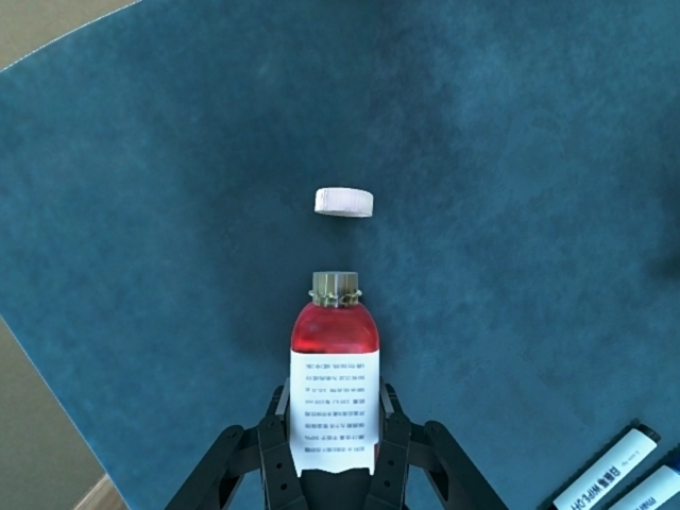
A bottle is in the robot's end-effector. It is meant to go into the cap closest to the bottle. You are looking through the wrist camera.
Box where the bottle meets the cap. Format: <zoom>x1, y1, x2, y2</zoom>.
<zoom>210, 190, 470, 450</zoom>
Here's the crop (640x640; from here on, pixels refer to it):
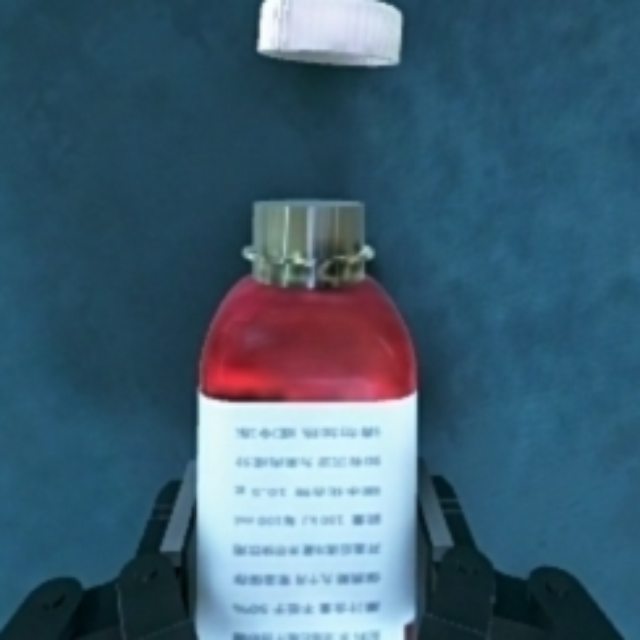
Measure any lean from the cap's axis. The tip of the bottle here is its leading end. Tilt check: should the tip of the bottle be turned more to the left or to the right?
right
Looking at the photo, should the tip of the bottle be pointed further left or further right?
It should be pointed further right.
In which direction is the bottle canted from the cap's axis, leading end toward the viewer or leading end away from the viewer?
away
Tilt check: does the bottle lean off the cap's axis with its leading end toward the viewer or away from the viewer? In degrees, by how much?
away, 7°
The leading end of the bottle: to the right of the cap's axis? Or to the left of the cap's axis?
left
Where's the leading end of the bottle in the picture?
(308, 203)
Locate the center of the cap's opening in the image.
(328, 58)
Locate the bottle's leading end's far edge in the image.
(309, 200)
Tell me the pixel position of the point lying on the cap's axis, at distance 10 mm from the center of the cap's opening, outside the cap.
(325, 93)
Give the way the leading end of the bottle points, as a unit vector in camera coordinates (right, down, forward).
[0.01, -1.00, 0.02]
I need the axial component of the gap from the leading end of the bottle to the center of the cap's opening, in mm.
43.0 mm
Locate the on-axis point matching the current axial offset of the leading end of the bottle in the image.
(316, 206)
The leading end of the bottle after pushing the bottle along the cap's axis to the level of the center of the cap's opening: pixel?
(320, 59)
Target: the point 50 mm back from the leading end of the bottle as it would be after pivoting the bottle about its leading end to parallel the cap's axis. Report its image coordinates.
(296, 362)
